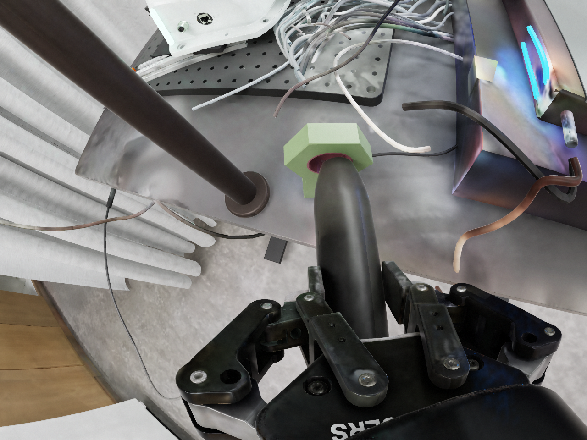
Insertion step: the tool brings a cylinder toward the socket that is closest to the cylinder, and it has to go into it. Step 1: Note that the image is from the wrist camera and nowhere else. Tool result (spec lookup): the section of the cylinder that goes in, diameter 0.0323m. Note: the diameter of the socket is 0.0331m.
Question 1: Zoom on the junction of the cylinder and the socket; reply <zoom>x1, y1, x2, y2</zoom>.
<zoom>200, 150, 410, 360</zoom>
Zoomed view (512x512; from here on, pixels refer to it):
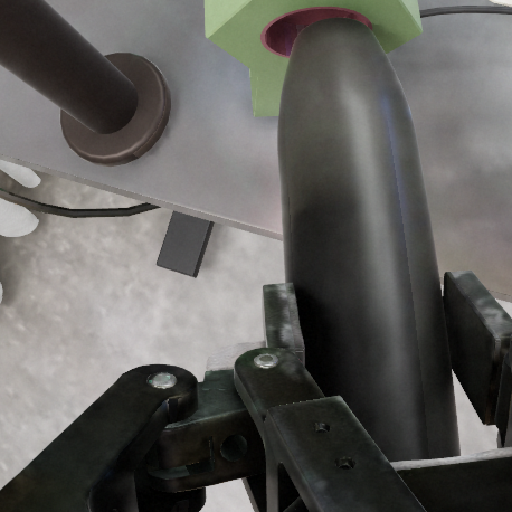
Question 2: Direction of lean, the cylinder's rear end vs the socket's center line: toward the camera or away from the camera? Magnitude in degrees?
11 degrees toward
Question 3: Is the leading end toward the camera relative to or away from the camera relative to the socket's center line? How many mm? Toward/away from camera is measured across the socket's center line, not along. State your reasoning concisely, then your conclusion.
Leading end at (333, 41), socket at (316, 35)
Gap along the axis ≈ 4.0 mm
Pushed straight in, it lands at (332, 29)
Its miss has a component of 3.5 px toward the camera
Scale that way ≈ 1.48 px/mm
Offset = 3.5 / 1.48 = 2.4 mm
So: 2.4 mm toward
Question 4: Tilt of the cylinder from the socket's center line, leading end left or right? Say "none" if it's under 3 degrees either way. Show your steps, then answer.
Leading end at (333, 41)
50 mm back along its center line: (352, 188)
If it were straight, that would be at (349, 201)
The difference has a component of 2.9 px right
At about 3.63 px/mm, that's 2.9 / 3.63 = 0.8 mm
Its rear end leans asin(0.8 / 50) = 1° that way, so its leading end points left
So: none
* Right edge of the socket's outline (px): (369, 29)
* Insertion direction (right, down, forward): [-0.04, -0.96, 0.28]
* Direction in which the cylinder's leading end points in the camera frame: [-0.02, -0.88, 0.47]
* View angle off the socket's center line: 63 degrees
